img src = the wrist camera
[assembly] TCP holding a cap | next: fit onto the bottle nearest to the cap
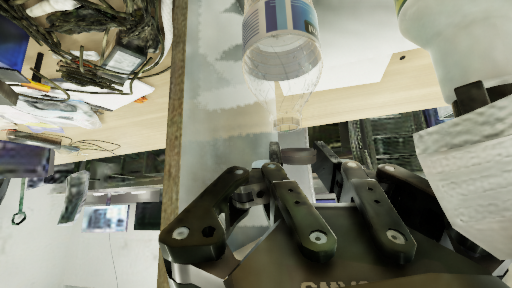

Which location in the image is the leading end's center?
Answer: (297, 149)
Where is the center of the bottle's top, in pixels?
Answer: (286, 128)
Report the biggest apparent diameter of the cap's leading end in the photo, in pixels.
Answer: 37 px
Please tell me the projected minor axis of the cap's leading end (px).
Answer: 4 px
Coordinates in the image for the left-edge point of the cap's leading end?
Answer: (279, 149)
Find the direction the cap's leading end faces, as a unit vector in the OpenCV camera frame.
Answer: [-0.03, -1.00, -0.08]
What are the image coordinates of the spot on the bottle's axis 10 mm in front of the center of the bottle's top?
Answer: (287, 140)
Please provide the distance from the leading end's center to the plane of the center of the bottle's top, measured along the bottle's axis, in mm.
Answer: 19 mm
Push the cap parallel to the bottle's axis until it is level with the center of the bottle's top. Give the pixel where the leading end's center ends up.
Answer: (295, 125)
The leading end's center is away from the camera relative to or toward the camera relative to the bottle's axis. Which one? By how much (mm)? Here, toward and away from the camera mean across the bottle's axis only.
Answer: Hard to tell from this view: probably between 10 mm toward and 1 mm away. I'd look again from closer, or from another side.
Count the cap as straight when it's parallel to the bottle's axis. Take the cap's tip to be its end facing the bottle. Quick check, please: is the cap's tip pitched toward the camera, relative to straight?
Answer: Yes
